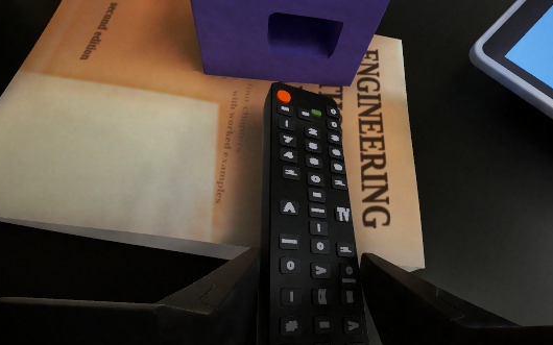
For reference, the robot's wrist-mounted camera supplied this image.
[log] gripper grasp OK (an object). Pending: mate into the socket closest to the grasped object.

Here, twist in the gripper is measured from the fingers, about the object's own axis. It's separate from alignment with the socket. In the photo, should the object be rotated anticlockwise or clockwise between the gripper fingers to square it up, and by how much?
It should be rotated 20.3° anticlockwise between the fingers.

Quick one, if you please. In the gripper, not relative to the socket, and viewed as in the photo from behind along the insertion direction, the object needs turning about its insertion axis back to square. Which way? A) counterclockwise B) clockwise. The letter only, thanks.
A

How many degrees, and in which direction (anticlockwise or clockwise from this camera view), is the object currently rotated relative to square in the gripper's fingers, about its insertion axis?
20.3°, clockwise

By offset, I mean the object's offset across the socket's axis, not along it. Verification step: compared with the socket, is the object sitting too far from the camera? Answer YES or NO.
YES

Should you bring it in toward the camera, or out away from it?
In toward the camera

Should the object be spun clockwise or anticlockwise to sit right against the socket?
anticlockwise

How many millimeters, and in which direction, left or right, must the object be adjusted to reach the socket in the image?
4.8 mm, right

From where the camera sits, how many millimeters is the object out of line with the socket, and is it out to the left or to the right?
4.8 mm, to the left
